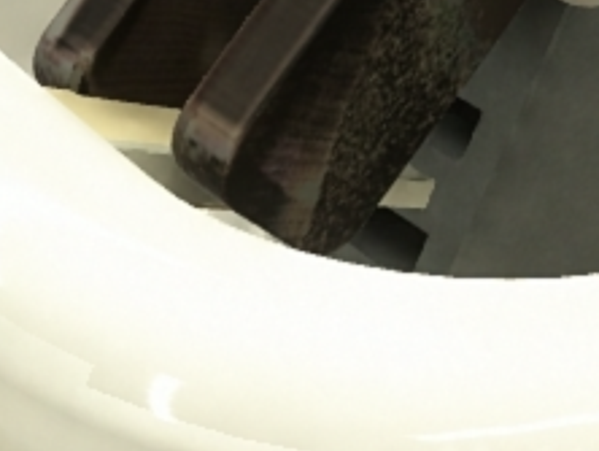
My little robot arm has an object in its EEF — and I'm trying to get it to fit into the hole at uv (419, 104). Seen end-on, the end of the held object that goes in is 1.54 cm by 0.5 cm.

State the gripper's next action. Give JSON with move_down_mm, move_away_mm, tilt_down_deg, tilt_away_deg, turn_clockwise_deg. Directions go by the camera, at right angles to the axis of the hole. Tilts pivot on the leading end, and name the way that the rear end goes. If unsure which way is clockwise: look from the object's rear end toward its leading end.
{"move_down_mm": -7.2, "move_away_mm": 4.2, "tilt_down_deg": -1, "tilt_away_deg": 8, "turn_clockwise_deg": 3}
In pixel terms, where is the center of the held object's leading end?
[387, 170]
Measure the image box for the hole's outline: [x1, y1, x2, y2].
[364, 56, 479, 159]
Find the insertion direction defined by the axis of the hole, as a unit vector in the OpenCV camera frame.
[0.63, 0.10, 0.77]
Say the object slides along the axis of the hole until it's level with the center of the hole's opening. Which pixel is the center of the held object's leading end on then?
[438, 177]
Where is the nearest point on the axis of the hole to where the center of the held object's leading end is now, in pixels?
[368, 95]
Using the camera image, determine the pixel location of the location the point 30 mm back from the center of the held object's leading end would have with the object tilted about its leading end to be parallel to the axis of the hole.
[154, 140]
